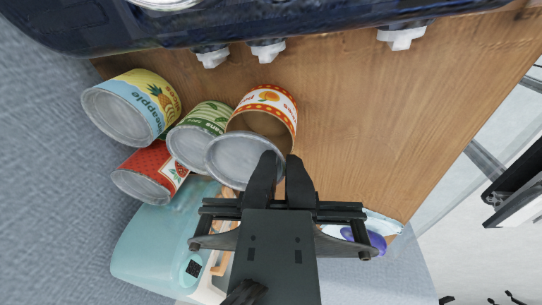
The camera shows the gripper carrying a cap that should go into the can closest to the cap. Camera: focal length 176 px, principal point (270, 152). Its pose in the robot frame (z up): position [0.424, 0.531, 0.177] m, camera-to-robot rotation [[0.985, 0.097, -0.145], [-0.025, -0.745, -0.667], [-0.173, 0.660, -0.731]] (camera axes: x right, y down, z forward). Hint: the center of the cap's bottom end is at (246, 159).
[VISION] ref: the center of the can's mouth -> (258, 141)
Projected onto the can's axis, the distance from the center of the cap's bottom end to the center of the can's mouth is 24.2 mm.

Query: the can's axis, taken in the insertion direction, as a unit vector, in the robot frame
[0.00, 0.00, -1.00]

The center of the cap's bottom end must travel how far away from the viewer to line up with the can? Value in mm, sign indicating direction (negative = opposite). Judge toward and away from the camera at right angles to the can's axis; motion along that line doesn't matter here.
-2.9

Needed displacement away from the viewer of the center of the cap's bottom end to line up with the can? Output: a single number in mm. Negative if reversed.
-2.9

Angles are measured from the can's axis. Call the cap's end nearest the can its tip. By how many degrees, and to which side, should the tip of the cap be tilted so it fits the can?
5° to the right

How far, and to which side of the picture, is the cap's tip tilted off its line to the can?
5° to the left

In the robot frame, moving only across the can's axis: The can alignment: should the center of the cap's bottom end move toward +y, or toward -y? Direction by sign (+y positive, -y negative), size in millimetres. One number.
1.2

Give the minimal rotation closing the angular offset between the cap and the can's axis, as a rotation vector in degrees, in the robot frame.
[-1, -5, 0]

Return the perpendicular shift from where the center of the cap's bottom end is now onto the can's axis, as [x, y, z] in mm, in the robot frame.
[5.0, 1.2, 0.0]

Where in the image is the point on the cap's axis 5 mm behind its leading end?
(245, 164)

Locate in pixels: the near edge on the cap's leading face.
(256, 132)

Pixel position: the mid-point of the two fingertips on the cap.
(281, 162)

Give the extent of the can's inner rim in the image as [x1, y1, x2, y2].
[225, 110, 292, 165]

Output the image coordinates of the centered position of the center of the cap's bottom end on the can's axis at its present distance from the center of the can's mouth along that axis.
(252, 159)

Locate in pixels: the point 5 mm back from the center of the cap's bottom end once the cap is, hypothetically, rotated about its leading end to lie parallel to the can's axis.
(244, 164)

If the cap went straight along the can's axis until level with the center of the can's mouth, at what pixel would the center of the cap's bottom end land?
(253, 141)
